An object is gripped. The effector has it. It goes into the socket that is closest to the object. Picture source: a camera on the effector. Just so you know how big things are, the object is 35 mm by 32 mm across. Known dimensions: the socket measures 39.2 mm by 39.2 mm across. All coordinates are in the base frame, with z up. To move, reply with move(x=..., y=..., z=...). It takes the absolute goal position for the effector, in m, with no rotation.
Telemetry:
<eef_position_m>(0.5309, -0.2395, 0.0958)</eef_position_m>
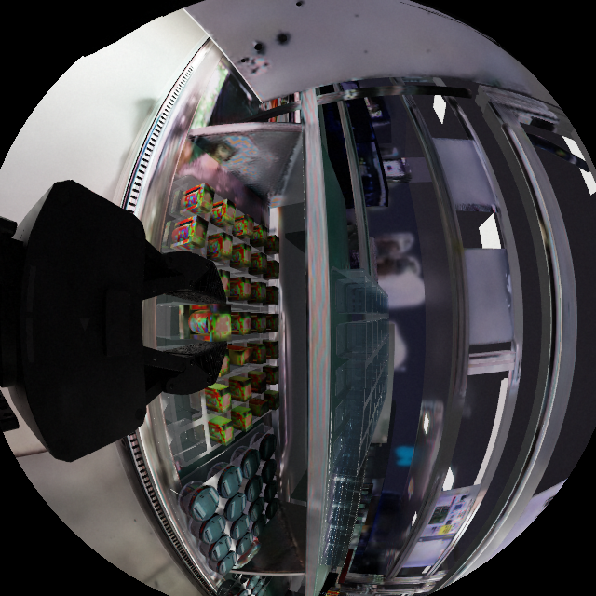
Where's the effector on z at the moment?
0.0958
